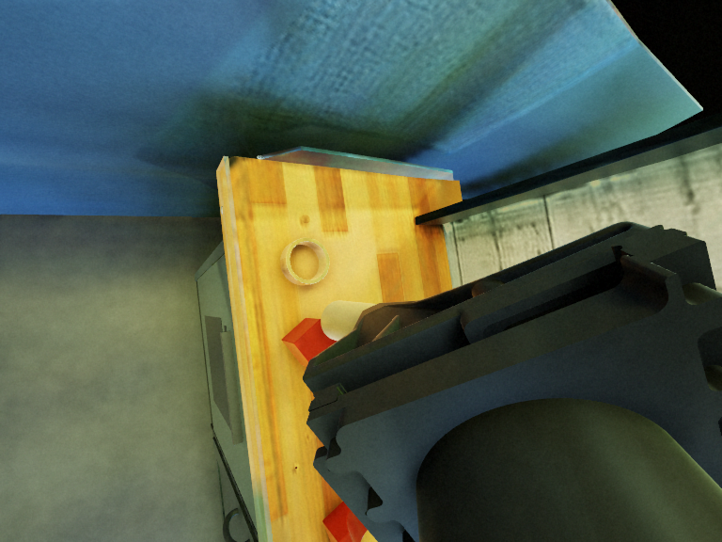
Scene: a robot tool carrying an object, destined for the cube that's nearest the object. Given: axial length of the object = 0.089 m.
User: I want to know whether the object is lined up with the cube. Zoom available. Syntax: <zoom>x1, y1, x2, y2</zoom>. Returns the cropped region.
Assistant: <zoom>240, 250, 390, 400</zoom>
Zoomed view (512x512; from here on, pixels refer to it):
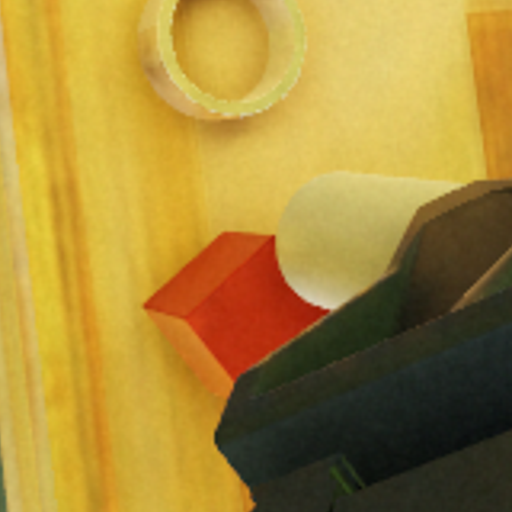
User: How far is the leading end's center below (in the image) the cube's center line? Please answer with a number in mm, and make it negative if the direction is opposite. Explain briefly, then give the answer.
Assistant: Leading end at x=335, y=238, cube at x=268, y=322
Gap along the axis ≈ 20.6 mm
Pushed straight on, it lands at x=292, y=236
Its miss has a component of 89.2 px toward the top of the picture
Scale that way ≈ 4.47 px/mm
Offset = 89.2 / 4.47 = 20.0 mm
Answer: -20.0
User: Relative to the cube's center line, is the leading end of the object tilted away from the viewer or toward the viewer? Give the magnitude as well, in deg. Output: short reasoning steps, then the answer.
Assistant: If it were straight, the object would be seen about 29° from end-on
It's seen about 28° from end-on
Its rear end leans 29 - 28 = 1° toward the viewer, so its leading end points away from the viewer
Answer: 1° away
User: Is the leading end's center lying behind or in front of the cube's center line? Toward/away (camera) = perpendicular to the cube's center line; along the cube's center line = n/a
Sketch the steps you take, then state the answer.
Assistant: Leading end at x=335, y=238, cube at x=268, y=322
Gap along the axis ≈ 20.6 mm
Pushed straight on, it lands at x=292, y=236
Its miss has a component of 10.9 px away from the viewer
Scale that way ≈ 3.91 px/mm
Offset = 10.9 / 3.91 = 2.8 mm
Answer: Behind
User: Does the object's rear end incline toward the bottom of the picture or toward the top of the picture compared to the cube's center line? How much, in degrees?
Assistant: 4° down
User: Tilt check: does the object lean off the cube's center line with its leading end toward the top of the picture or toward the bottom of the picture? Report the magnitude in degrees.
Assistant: 4° up
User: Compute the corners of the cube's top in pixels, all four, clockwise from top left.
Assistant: x=183, y=318, x=275, y=232, x=345, y=326, x=260, y=415
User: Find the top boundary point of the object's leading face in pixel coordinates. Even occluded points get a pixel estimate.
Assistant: x=347, y=172
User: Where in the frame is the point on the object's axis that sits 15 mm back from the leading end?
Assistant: x=369, y=245
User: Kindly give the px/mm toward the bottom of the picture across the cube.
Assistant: 4.6
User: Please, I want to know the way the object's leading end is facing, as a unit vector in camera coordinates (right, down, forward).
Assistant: [-0.53, 0.04, 0.85]
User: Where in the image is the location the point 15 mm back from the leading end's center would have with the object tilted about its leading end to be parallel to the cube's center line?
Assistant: x=370, y=240
